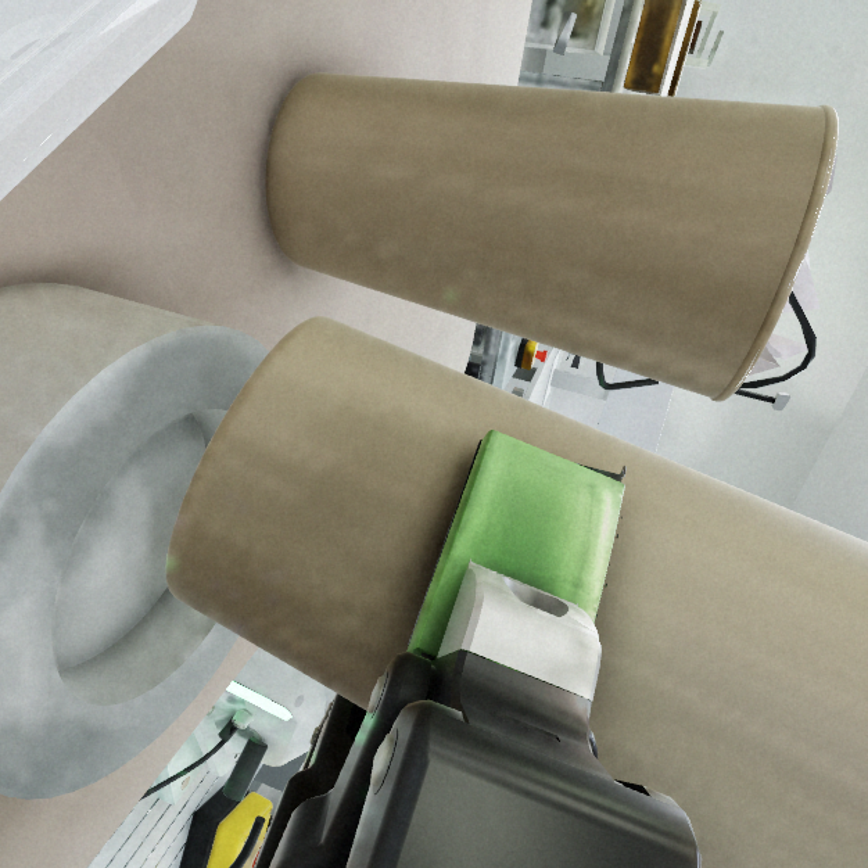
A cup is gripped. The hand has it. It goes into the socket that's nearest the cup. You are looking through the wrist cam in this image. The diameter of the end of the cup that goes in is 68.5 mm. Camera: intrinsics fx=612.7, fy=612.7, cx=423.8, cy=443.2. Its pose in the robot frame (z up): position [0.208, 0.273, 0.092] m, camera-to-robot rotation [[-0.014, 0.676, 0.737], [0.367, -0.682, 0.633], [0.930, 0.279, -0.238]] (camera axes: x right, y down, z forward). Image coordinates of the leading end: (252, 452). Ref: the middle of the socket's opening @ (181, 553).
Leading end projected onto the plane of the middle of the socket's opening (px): (196, 433)
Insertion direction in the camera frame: [-0.93, -0.28, 0.24]
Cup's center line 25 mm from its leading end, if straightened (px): (357, 486)
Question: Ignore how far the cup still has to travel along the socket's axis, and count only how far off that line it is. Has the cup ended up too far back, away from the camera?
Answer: No
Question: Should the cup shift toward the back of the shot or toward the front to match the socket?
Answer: Toward the back
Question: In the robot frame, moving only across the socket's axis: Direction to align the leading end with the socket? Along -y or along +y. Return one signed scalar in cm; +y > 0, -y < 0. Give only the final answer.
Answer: -1.64
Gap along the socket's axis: 1.43 cm
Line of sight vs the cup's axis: 76.9 deg
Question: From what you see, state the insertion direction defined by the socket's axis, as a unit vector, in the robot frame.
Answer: [0.00, 0.00, -1.00]
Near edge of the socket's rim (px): (76, 534)
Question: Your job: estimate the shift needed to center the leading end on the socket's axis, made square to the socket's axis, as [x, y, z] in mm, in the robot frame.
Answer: [24.6, -16.4, 0.0]
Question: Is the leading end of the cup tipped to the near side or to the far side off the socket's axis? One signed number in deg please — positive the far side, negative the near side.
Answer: -16.0
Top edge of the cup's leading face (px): (322, 325)
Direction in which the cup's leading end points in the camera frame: [-0.90, -0.44, -0.01]
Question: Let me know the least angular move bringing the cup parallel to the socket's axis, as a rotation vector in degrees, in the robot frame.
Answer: [2, -17, 0]
